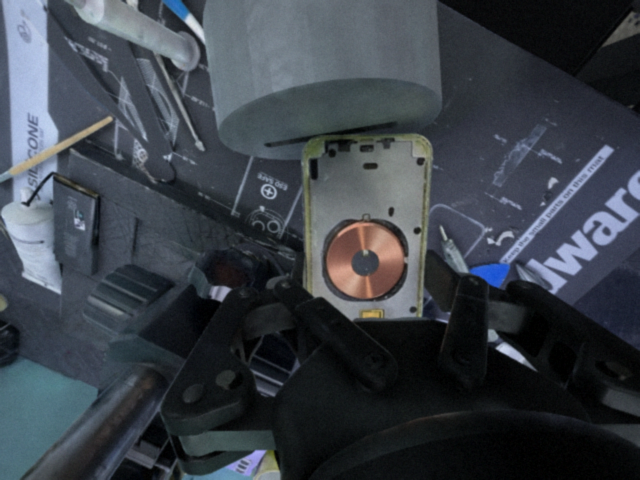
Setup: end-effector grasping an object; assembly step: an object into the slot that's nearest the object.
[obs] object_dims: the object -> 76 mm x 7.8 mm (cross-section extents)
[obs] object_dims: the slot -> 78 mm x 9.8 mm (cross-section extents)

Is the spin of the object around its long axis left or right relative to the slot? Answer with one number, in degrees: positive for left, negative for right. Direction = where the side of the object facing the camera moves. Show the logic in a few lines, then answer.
Across its leading end, its midline runs from [313, 135] to [420, 133]
Matched to the slot, that would run from [314, 137] to [423, 131]
So it's rolled about 9° right
=> -9
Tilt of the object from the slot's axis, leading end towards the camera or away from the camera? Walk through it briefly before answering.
If it were straight, the object would be seen about 75° from end-on
It's seen about 79° from end-on
Its back end leans 79 - 75 = 4° away from the camera, so its leading end points towards the camera
=> Towards
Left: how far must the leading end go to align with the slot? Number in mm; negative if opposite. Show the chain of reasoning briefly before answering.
Leading end at [367, 134], slot at [328, 135]
Gap along the axis ≈ 2.7 mm
Pushed straight in, it lands at [366, 129]
Its miss has a component of 39.0 px right
Scale that way ≈ 1.76 px/mm
Offset = 39.0 / 1.76 = 22.2 mm
=> 22.2
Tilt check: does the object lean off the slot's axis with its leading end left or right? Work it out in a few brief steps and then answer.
Leading end at [367, 134]
50 mm back along its center line: [365, 221]
If it were straight, that would be at [374, 221]
The difference has a component of 8.9 px left
At about 1.69 px/mm, that's 8.9 / 1.69 = 5.3 mm
Its back end leans asin(5.3 / 50) = 6° that way, so its leading end points right
=> Right
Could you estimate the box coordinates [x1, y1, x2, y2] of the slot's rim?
[261, 120, 398, 147]
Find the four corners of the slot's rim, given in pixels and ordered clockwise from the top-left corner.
[261, 144], [398, 120], [396, 126], [268, 147]
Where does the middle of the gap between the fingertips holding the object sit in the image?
[361, 258]
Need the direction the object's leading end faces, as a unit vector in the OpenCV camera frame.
[-0.02, -0.98, -0.20]
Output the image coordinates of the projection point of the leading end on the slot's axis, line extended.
[328, 140]
